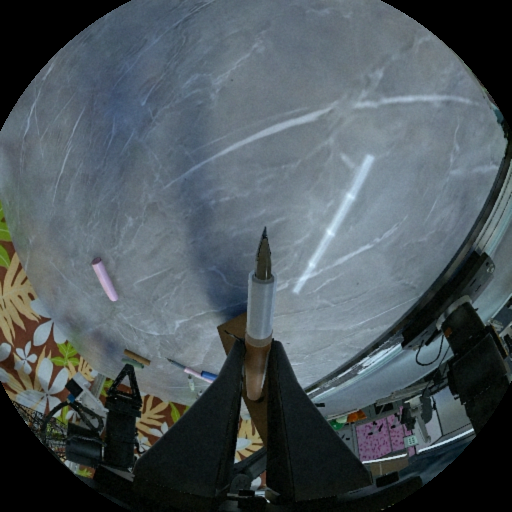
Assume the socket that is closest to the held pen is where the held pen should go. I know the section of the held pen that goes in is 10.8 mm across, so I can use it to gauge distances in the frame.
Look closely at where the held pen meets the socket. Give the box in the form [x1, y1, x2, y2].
[200, 350, 300, 450]
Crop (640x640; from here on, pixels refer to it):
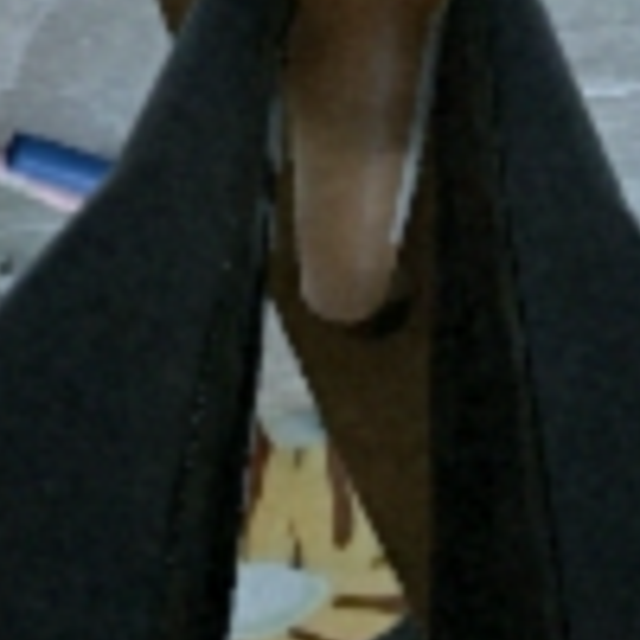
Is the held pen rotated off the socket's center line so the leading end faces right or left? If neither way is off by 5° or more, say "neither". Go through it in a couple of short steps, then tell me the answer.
Leading end at x=343, y=290
50 mm back along its center line: x=362, y=94
If it were straight, that would be at x=160, y=150
The difference has a component of 186.6 px right
At about 11.08 px/mm, that's 186.6 / 11.08 = 16.8 mm
Its tail end leans asin(16.8 / 50) = 20° that way, so its leading end points left
Final answer: left
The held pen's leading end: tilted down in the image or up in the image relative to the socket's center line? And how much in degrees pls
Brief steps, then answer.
Leading end at x=343, y=290
50 mm back along its center line: x=362, y=94
If it were straight, that would be at x=160, y=150
The difference has a component of 53.3 px up in the image
At about 10.39 px/mm, that's 53.3 / 10.39 = 5.1 mm
Its tail end leans asin(5.1 / 50) = 6° that way, so its leading end points down in the image
Final answer: down, 6°
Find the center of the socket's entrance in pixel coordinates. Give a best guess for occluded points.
x=367, y=299
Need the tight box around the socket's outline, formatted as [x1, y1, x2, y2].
[322, 257, 413, 342]
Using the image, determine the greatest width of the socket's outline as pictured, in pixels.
92 px
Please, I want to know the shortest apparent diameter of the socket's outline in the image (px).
83 px
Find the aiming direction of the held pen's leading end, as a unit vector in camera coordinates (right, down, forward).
[-0.04, 0.87, 0.48]
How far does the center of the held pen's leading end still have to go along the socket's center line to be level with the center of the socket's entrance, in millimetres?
8.7 mm
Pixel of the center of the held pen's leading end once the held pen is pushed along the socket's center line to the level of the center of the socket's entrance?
x=366, y=306
